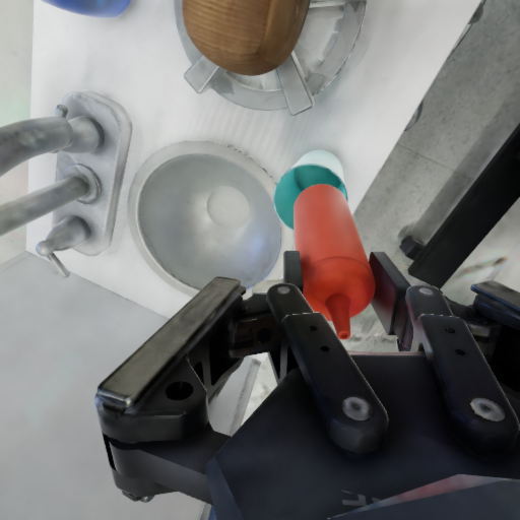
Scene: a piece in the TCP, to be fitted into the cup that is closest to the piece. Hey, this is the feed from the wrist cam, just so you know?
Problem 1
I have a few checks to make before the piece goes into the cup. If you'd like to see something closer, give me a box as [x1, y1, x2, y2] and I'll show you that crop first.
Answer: [200, 110, 470, 380]
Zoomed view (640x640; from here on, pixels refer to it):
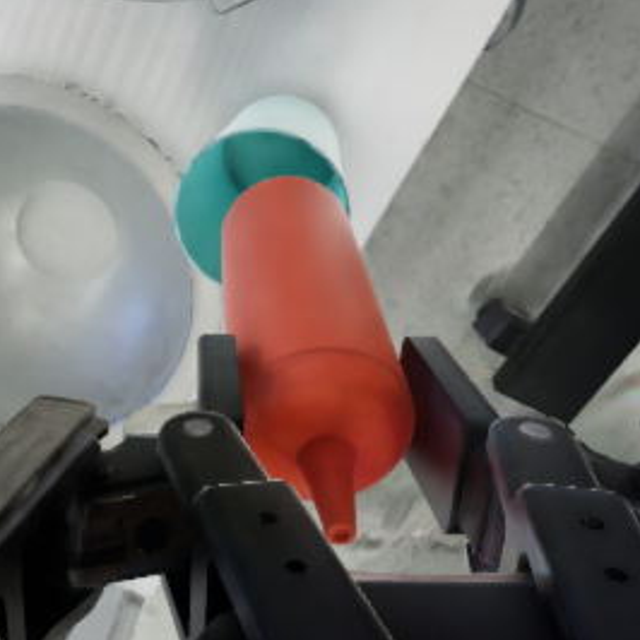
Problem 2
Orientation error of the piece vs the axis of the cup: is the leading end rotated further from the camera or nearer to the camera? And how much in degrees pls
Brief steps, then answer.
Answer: Leading end at [284, 233]
50 mm back along its center line: [302, 331]
If it were straight, that would be at [265, 312]
The difference has a component of 10.6 px further from the camera
At about 4.08 px/mm, that's 10.6 / 4.08 = 2.6 mm
Its tail end leans asin(2.6 / 50) = 3° that way, so its leading end points nearer to the camera
Final answer: nearer, 3°
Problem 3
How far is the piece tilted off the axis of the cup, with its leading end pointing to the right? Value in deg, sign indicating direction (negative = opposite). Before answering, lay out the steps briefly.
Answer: Leading end at [284, 233]
50 mm back along its center line: [302, 331]
If it were straight, that would be at [265, 312]
The difference has a component of 41.4 px to the right
At about 4.57 px/mm, that's 41.4 / 4.57 = 9.1 mm
Its tail end leans asin(9.1 / 50) = 10° that way, so its leading end points to the left
Final answer: -10
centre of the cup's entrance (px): [259, 216]
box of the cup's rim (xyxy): [176, 131, 346, 294]
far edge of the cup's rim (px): [238, 291]
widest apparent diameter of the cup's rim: 170 px
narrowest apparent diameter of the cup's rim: 161 px
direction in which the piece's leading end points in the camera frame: [0.06, -0.55, 0.83]
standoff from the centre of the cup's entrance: 5.1 mm
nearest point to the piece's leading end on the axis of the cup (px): [257, 222]
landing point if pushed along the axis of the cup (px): [285, 227]
